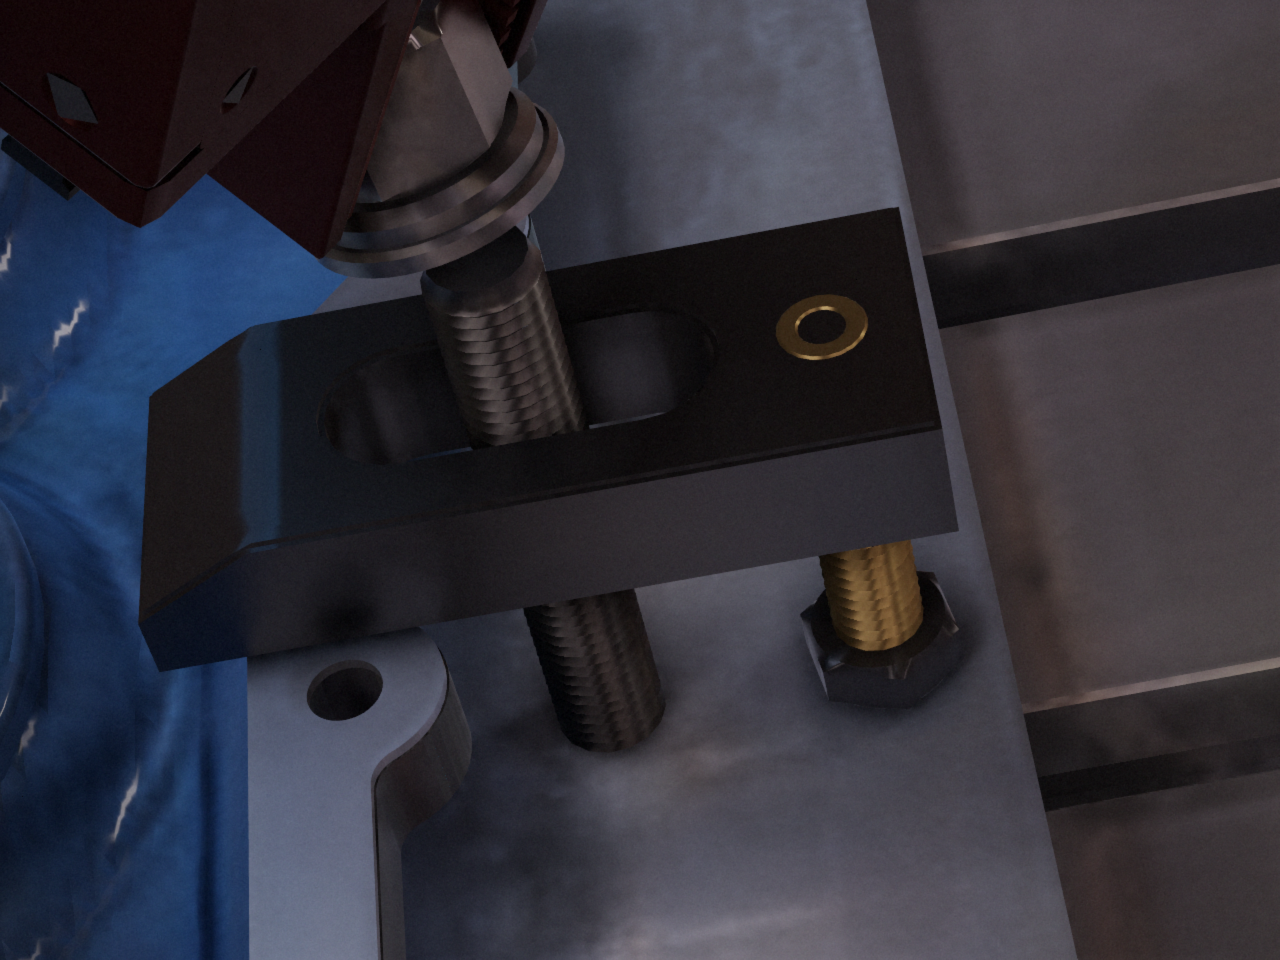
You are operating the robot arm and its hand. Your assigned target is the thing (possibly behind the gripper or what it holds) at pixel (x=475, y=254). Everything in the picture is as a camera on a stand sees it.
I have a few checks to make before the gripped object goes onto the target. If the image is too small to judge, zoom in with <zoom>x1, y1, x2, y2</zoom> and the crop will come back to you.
<zoom>200, 0, 580, 380</zoom>
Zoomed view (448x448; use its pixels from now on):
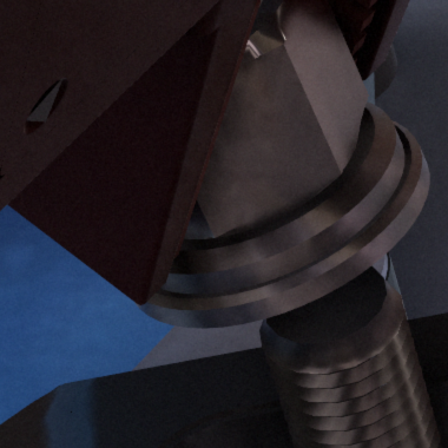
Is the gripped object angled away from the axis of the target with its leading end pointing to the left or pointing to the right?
Right
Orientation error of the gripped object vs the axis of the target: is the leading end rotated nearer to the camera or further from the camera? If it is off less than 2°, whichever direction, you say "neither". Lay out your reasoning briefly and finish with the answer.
Leading end at [277, 227]
10 mm back along its center line: [239, 144]
If it were straight, that would be at [254, 150]
The difference has a component of 11.1 px further from the camera
At about 6.41 px/mm, that's 11.1 / 6.41 = 1.7 mm
Its tail end leans asin(1.7 / 10) = 10° that way, so its leading end points nearer to the camera
Answer: Nearer
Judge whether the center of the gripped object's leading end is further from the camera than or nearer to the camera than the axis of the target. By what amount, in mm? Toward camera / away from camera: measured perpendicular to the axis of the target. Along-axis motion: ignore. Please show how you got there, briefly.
Leading end at [277, 227], target at [325, 300]
Gap along the axis ≈ 8.8 mm
Pushed straight on, it lands at [297, 292]
Its miss has a component of 15.9 px further from the camera
Scale that way ≈ 6.51 px/mm
Offset = 15.9 / 6.51 = 2.4 mm
Answer: 2.4 mm further
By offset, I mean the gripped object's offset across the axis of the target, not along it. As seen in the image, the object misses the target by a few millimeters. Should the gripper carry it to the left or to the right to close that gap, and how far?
To the right, 2.4 mm
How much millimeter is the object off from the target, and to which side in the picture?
2.4 mm to the left
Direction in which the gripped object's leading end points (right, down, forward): [0.33, 0.75, 0.58]
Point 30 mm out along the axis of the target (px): [255, 68]
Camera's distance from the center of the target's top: 38.3 cm
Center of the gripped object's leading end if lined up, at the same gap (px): [305, 235]
